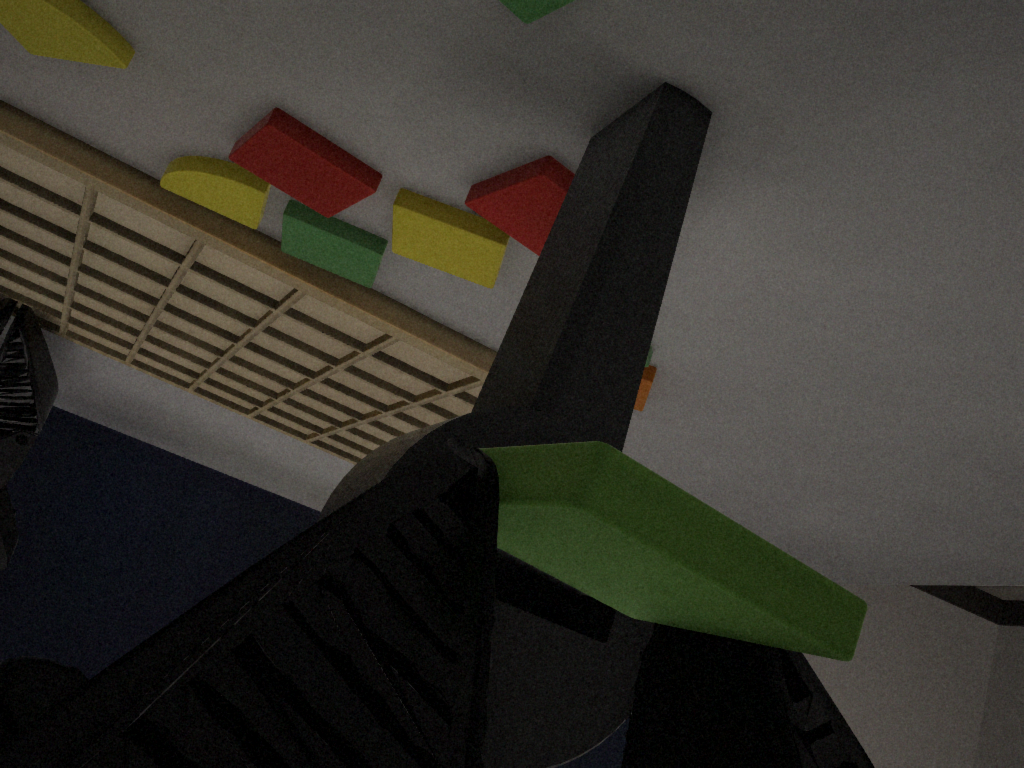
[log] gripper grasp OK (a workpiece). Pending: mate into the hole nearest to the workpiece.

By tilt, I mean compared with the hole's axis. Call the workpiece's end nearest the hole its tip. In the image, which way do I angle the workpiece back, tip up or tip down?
Tip down
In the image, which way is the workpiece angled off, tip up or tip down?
Tip up
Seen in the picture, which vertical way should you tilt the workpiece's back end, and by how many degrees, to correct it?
Up, 3°
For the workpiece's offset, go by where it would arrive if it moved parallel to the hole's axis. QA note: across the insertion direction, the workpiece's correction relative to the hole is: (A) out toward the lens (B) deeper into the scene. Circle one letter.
B
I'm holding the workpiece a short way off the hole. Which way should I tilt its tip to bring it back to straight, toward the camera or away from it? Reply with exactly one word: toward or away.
away
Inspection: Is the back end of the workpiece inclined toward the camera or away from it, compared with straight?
The back end is inclined 5° away from the camera.
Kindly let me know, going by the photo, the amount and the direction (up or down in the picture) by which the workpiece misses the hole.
Up, 4.6 mm
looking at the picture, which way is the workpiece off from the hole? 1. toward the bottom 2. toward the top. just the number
2
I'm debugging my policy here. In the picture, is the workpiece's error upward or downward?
Upward
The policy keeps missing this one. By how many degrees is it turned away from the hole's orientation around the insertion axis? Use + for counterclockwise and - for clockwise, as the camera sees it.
-3°
